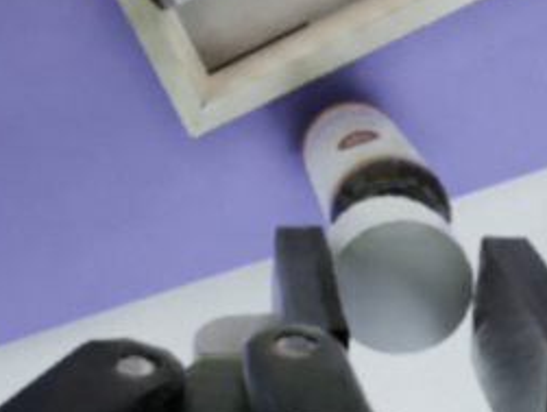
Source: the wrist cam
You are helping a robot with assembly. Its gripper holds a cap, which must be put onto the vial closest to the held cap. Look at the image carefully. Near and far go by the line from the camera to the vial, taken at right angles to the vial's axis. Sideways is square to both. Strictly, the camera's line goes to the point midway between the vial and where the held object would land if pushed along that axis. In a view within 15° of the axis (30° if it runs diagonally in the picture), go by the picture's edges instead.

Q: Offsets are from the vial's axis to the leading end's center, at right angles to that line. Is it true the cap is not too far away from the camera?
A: Yes
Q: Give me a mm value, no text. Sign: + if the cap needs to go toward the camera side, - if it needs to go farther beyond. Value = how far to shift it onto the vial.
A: -10.8
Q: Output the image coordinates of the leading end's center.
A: (387, 258)
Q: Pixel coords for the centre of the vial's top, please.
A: (400, 232)
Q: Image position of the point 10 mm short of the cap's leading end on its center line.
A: (397, 280)
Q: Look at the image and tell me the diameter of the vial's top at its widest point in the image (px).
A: 97 px
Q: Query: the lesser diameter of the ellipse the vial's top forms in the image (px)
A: 90 px
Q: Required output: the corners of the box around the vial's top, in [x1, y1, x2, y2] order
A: [352, 187, 447, 277]
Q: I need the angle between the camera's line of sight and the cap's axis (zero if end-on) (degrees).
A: 21.0°
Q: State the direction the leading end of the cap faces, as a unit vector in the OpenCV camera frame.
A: [0.07, -0.20, 0.98]
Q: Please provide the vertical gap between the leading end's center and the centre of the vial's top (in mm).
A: 35.0 mm
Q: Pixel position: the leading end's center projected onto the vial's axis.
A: (441, 302)
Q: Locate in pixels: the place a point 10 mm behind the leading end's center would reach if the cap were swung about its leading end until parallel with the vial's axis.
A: (398, 280)
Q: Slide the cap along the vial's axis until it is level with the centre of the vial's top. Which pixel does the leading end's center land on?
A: (355, 194)
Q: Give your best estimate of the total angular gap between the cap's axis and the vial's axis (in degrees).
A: 1.4°
